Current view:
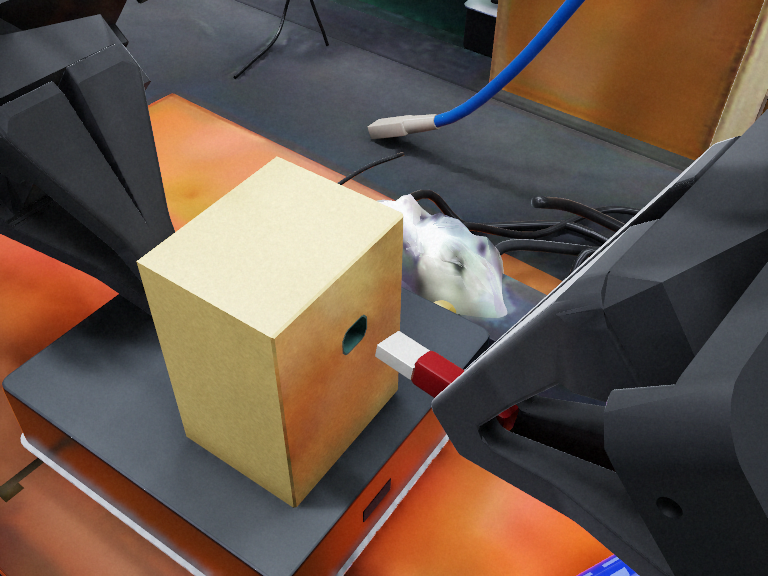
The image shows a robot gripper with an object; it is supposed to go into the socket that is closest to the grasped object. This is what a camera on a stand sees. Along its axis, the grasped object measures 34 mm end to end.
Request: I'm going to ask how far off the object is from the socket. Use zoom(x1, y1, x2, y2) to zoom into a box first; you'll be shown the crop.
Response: zoom(300, 270, 470, 440)
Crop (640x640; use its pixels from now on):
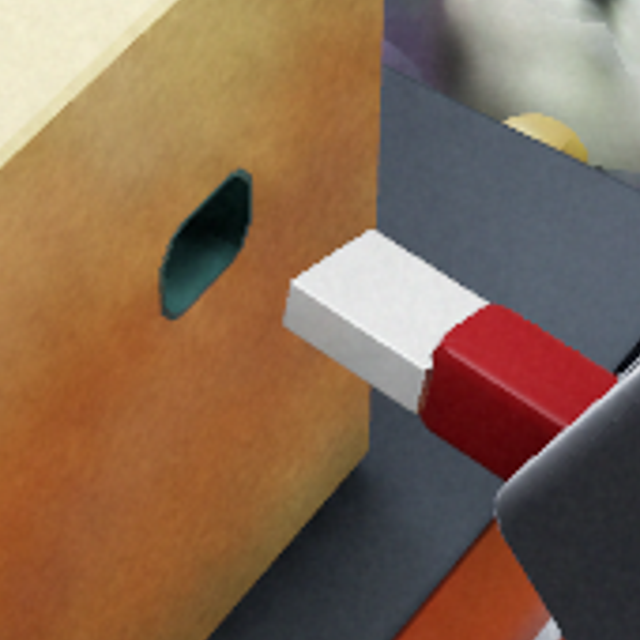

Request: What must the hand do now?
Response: Tilt the object's tail end 5 degrees up in the image and 3 degrees away from the camera, pivoting on its leading end. Move the object 1.8 mm down in the image and 3.4 mm away from the camera. Then guide it straight in.

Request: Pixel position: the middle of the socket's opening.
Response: x=206, y=244

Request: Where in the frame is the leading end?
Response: x=326, y=275

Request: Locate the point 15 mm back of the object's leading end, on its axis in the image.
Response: x=522, y=404

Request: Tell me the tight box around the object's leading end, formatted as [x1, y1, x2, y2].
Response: [279, 226, 371, 326]

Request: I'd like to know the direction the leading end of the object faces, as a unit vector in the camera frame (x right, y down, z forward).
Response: [-0.76, -0.47, 0.45]

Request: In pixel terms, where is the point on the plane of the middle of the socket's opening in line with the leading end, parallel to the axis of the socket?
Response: x=200, y=209

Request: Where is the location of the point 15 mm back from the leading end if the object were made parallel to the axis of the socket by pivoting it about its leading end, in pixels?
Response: x=536, y=387

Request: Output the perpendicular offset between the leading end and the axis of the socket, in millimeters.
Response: 3.8 mm
